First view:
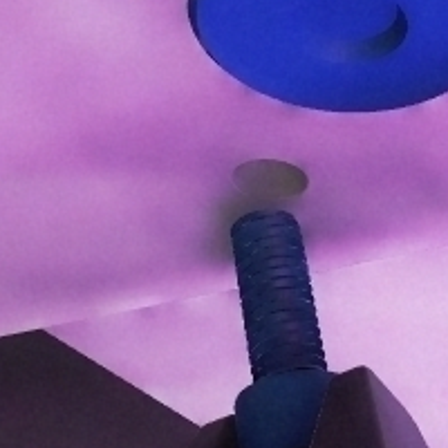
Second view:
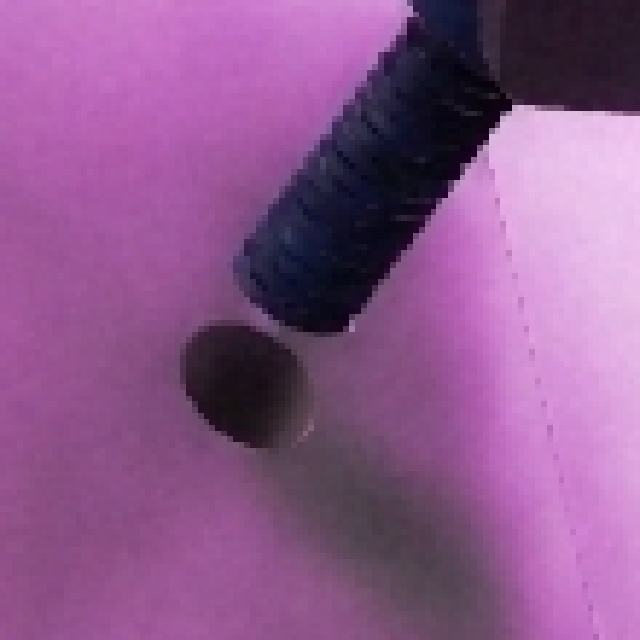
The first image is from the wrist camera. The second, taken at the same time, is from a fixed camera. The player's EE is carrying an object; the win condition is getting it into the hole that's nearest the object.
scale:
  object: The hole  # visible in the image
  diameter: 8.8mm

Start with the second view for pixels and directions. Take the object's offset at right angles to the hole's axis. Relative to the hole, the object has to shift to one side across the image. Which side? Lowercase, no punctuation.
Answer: right

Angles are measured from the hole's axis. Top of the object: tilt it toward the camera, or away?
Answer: Toward

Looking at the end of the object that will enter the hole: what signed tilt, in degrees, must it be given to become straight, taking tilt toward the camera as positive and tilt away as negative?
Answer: -12.7°

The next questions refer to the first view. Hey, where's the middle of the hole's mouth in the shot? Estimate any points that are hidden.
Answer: [269, 180]

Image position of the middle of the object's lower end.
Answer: [264, 227]

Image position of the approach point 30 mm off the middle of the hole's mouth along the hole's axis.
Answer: [247, 431]

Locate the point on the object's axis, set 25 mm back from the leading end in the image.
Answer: [301, 443]

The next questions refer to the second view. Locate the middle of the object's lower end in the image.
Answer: [291, 292]

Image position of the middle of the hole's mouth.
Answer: [251, 384]

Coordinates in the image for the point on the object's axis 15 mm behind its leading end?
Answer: [436, 95]

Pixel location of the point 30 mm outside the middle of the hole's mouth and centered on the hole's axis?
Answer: [531, 52]

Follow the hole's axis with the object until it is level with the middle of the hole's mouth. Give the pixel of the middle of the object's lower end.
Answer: [228, 367]

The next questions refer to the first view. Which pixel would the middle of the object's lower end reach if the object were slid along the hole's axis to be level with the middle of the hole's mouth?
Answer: [269, 173]
